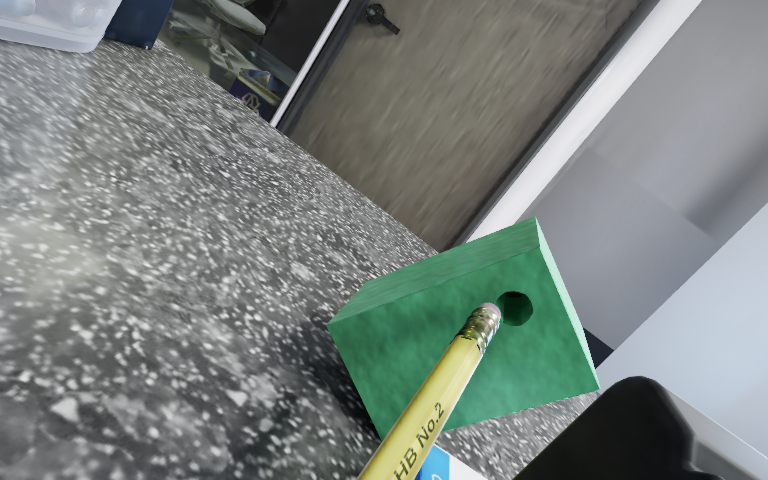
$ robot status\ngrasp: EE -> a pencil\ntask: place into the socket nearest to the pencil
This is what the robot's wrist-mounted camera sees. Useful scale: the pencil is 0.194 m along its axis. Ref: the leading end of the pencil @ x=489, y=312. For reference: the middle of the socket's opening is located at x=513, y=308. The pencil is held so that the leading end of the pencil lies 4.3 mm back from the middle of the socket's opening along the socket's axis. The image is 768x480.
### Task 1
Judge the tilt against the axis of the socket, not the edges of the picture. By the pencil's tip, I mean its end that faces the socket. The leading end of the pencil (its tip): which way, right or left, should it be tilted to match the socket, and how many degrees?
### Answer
Left, 11°
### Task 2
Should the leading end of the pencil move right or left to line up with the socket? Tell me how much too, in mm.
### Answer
Right, 5.9 mm
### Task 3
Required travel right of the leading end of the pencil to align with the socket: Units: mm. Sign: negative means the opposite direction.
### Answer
5.9
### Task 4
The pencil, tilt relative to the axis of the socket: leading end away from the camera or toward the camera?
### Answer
Toward
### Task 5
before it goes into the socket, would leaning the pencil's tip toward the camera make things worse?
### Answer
yes
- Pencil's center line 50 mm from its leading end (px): x=413, y=433
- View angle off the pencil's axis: 30°
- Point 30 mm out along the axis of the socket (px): x=511, y=360
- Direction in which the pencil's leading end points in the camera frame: [0.44, -0.30, 0.85]
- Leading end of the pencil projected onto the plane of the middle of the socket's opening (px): x=490, y=306
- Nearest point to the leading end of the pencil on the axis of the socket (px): x=513, y=314
